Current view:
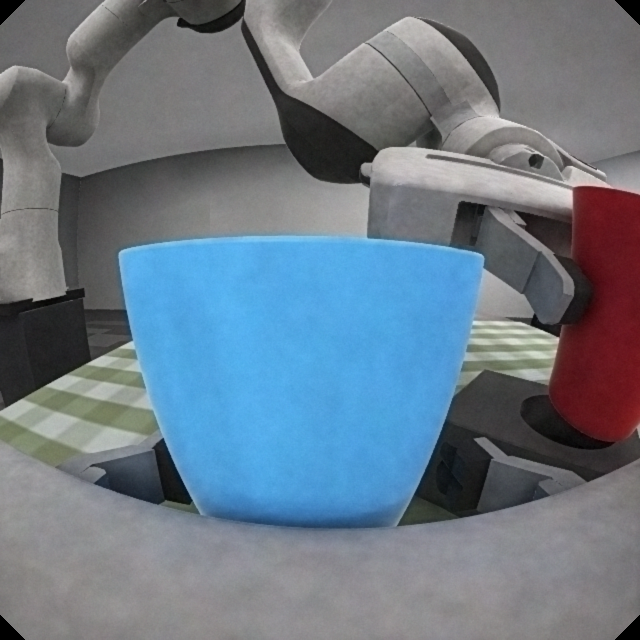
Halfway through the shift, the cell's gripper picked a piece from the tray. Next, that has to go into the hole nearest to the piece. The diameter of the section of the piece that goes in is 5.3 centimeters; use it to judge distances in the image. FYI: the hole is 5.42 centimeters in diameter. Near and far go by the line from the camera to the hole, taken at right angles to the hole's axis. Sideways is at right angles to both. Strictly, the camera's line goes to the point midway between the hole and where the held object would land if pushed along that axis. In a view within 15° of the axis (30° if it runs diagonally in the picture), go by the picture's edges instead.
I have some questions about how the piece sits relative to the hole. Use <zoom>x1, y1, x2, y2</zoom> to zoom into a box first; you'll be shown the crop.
<zoom>300, 180, 640, 520</zoom>
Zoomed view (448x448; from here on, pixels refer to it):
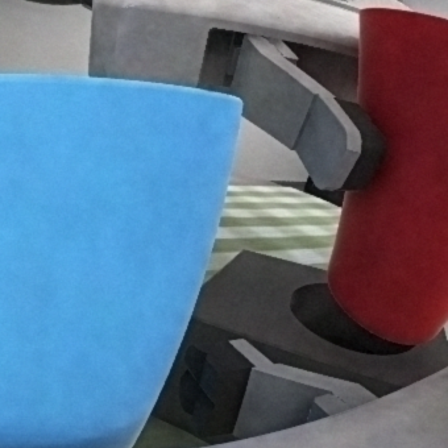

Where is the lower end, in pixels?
(384, 298)

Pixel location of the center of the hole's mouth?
(356, 313)

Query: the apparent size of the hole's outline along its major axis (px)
136

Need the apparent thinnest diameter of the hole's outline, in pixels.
63

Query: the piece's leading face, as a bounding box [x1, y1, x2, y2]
[325, 258, 438, 348]

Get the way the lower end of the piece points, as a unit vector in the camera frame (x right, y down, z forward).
[-0.01, 0.91, 0.41]

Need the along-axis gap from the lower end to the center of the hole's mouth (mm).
11.1

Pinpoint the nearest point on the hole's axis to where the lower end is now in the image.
(365, 285)

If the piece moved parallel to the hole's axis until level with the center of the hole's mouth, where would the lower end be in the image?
(373, 328)

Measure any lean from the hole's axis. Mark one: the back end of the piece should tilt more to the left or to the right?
left

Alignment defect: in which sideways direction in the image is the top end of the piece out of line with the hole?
Right

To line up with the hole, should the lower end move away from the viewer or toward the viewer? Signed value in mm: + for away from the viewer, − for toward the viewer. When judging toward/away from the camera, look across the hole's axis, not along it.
6.7

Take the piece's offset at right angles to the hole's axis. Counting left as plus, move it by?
8.3 mm

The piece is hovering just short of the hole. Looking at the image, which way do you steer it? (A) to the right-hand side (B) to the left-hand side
B

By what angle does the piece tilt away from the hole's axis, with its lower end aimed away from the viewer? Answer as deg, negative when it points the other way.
8
